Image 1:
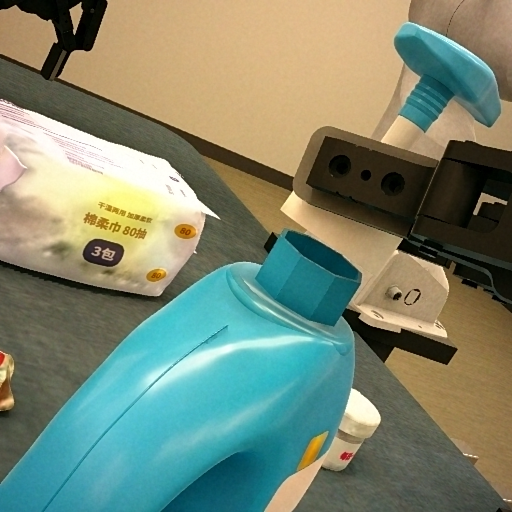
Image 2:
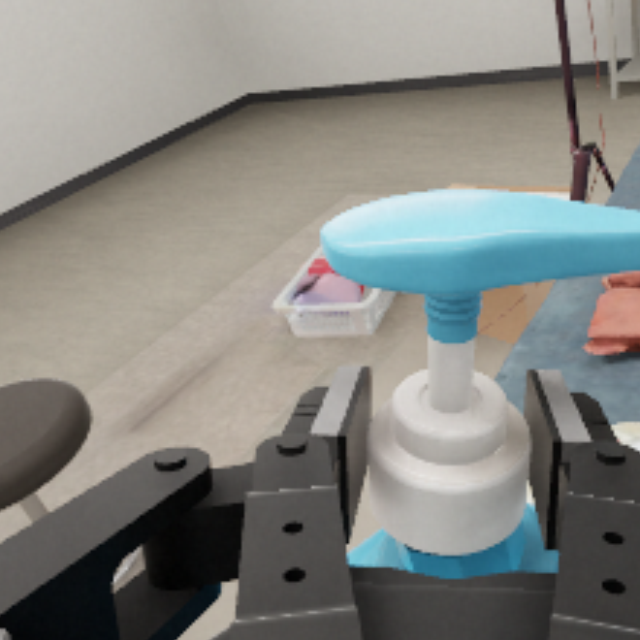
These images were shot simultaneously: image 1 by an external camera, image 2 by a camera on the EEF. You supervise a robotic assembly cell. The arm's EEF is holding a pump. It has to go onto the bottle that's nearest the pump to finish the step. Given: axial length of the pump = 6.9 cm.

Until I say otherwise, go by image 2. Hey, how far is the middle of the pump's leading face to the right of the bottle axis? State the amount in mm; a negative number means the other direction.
-0.3
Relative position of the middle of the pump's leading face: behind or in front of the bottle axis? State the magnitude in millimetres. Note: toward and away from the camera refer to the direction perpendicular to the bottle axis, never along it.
Behind, 0.2 mm
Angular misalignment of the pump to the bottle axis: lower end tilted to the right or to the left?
Left
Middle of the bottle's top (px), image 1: (322, 255)
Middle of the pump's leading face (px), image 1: (328, 242)
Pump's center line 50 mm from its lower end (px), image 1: (425, 104)
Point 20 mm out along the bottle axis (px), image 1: (356, 199)
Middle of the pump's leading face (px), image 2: (447, 492)
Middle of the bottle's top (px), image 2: (451, 506)
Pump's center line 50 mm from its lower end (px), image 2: (452, 299)
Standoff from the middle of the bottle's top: 4.3 mm
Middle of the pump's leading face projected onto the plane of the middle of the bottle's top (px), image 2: (450, 506)
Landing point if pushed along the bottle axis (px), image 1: (321, 254)
